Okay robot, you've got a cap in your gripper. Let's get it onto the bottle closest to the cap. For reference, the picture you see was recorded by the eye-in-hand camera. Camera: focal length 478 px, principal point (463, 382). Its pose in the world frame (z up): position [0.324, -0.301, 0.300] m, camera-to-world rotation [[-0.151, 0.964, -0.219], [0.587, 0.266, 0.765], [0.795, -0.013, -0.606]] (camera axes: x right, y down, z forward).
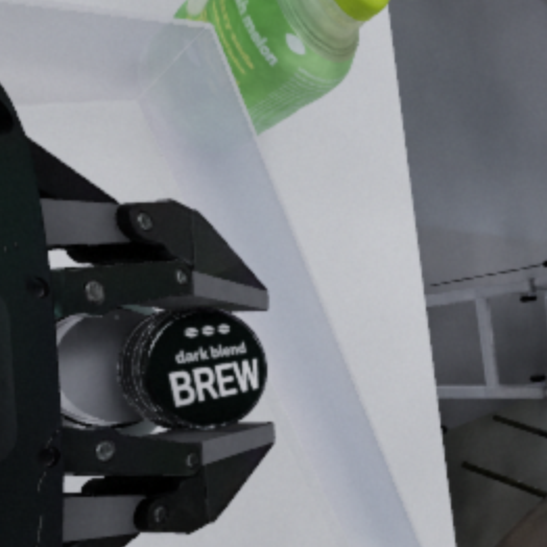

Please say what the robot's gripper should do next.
Shift the cap 2 mm up in the image and 15 mm toward the camera. Then slide it straight on.
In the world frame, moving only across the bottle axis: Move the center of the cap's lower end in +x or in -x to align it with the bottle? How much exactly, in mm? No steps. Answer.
+x, 3 mm
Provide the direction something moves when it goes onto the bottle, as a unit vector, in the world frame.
[0.00, 0.00, -1.00]
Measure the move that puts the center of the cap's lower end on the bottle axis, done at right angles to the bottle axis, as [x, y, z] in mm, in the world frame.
[3.2, -14.7, 0.0]
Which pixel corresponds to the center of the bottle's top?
(126, 366)
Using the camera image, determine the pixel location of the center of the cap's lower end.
(184, 369)
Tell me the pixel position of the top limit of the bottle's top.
(119, 309)
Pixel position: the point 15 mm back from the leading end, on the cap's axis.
(208, 368)
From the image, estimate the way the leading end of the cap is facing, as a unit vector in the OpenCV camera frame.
[-0.81, 0.00, 0.59]
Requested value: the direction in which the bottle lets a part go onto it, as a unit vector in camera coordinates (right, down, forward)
[-0.80, 0.01, 0.61]
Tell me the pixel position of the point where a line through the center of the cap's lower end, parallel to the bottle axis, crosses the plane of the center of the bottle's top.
(180, 369)
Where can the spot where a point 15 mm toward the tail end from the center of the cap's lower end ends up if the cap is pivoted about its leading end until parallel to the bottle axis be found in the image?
(206, 368)
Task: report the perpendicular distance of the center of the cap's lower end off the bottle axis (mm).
15 mm
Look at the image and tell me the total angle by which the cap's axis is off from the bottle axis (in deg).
1.5 degrees
